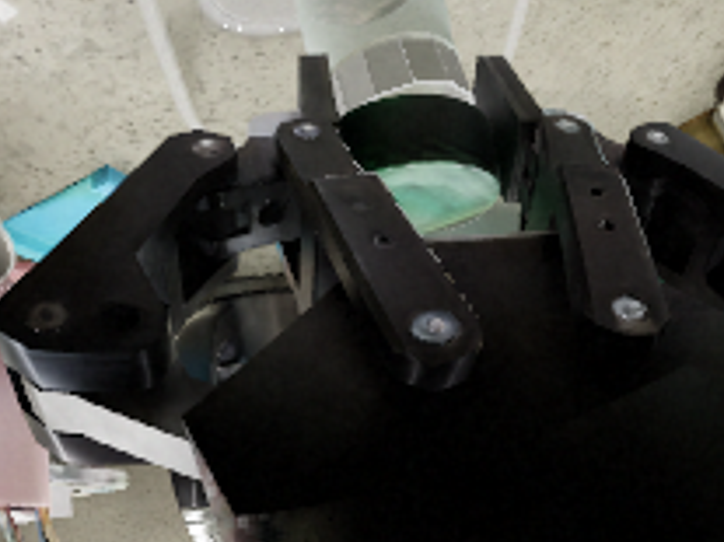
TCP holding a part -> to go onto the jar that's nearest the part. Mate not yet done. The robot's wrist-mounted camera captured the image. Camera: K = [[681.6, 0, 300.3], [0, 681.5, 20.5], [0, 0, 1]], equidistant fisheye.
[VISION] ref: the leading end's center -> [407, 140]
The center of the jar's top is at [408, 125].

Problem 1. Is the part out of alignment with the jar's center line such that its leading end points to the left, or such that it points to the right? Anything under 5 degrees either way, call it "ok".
Right
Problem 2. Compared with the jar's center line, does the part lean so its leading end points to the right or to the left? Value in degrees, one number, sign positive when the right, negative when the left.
9
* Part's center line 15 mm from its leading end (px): [413, 195]
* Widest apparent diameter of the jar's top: 142 px
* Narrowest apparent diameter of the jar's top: 74 px
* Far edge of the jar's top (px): [418, 158]
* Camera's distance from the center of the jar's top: 17.2 cm
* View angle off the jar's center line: 58 degrees
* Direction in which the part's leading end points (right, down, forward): [-0.01, -0.76, 0.65]
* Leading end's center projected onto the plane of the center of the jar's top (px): [400, 120]
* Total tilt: 9 degrees
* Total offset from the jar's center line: 3.6 mm
